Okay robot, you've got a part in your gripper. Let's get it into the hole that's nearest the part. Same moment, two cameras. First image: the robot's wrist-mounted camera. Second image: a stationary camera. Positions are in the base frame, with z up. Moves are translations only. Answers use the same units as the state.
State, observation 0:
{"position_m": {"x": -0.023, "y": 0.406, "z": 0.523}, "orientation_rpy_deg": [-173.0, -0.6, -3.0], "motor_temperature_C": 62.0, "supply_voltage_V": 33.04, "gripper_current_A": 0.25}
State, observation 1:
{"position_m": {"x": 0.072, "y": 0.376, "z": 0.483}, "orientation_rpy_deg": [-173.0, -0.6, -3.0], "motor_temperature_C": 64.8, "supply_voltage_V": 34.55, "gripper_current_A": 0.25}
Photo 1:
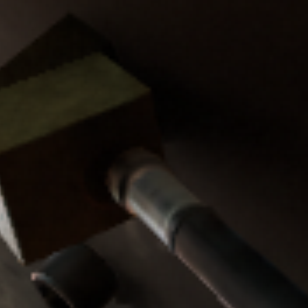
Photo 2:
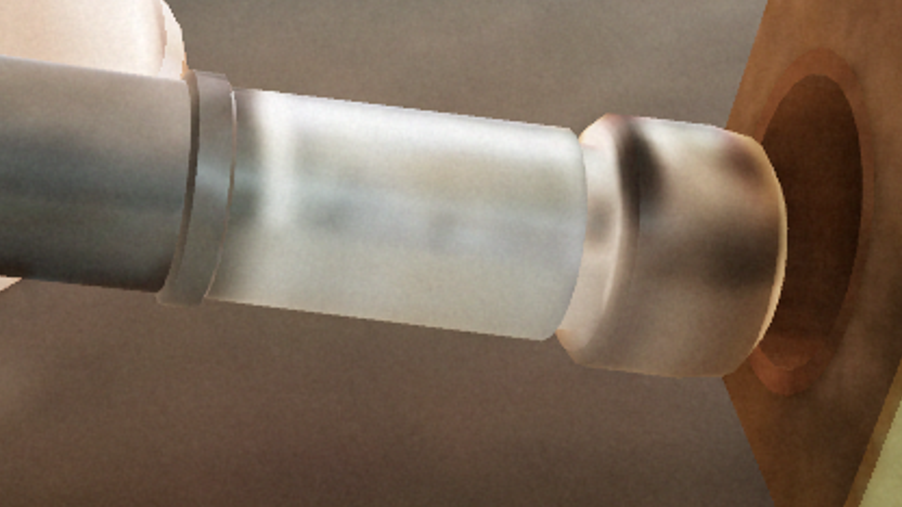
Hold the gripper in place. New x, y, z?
{"x": 0.072, "y": 0.376, "z": 0.483}

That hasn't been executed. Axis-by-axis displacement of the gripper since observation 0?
{"x": 0.095, "y": -0.030, "z": -0.040}

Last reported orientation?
[-173.0, -0.6, -3.0]
